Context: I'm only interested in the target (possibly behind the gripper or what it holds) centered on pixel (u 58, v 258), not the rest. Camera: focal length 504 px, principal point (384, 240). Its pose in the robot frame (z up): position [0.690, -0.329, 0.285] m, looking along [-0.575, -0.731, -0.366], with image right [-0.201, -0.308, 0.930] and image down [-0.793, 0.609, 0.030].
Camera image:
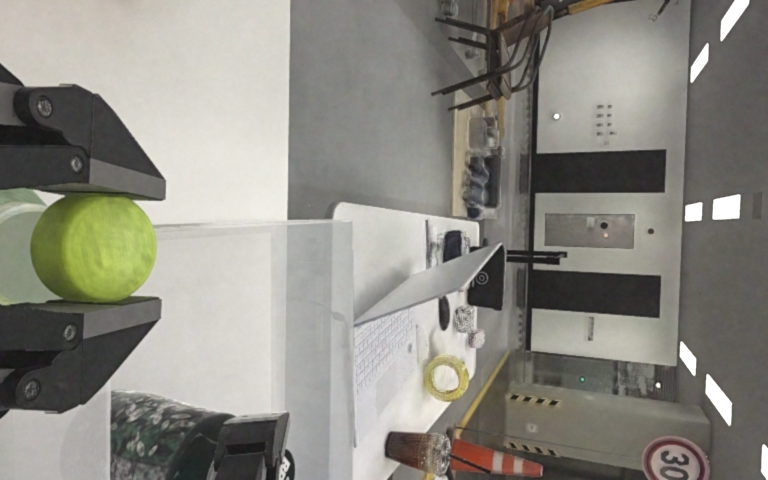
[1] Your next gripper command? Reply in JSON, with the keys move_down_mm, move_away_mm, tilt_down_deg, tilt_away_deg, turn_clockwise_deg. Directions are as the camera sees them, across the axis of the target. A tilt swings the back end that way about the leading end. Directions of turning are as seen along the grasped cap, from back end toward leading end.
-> {"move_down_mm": 3.6, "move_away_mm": -5.0, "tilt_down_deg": 1, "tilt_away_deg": 3, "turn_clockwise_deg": 0}

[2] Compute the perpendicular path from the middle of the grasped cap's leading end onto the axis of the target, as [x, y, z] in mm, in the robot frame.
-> [0.6, 6.1, 0.0]

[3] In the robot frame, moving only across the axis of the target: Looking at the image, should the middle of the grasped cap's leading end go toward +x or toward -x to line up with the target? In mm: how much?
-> 1 mm +x

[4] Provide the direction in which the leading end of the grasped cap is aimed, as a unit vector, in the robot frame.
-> [-0.05, -0.02, -1.00]

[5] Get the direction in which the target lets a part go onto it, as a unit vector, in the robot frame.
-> [0.00, 0.00, -1.00]

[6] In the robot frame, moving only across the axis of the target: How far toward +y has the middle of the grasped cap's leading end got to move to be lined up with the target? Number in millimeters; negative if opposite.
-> 6
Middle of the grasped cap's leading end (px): (86, 247)
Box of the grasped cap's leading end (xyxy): [29, 192, 133, 302]
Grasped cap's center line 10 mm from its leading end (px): (111, 247)
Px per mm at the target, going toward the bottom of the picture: 3.6
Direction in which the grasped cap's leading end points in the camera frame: [-0.91, 0.00, 0.41]
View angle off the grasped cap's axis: 35°
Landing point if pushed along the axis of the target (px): (76, 246)
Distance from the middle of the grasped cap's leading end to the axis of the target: 6 mm
